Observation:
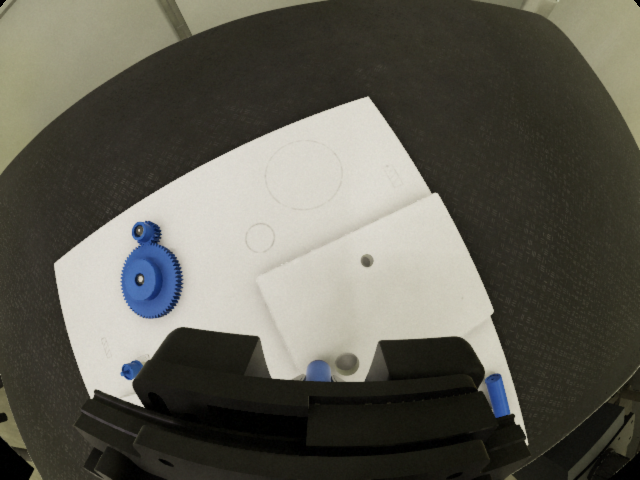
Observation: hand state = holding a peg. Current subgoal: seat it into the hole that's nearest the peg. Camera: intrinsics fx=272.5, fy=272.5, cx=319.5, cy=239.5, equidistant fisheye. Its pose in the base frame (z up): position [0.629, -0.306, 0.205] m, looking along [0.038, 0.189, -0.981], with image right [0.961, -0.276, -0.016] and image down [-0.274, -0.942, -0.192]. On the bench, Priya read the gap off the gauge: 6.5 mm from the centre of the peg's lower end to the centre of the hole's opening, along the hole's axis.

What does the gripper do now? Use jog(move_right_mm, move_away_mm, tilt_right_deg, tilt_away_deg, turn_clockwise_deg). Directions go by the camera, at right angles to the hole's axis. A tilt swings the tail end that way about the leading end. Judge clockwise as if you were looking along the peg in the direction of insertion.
jog(19.5, -0.2, 1, -7, 0)
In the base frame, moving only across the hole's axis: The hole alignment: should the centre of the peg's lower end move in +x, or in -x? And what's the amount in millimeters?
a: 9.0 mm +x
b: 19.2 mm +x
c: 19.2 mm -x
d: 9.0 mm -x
b
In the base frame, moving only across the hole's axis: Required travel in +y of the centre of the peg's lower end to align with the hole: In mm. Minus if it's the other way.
-3.0
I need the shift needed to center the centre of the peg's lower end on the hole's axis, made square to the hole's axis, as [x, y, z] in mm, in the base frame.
[19.2, -3.0, 0.0]
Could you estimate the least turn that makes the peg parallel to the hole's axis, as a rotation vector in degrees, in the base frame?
[-7, 2, 0]
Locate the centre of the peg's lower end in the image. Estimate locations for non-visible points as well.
(318, 370)
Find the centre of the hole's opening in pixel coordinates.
(347, 364)
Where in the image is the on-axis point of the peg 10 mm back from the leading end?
(318, 376)
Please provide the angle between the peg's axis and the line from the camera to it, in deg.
23 degrees
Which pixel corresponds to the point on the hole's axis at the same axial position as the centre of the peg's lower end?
(347, 366)
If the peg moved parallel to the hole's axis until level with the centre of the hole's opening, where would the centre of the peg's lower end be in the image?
(318, 367)
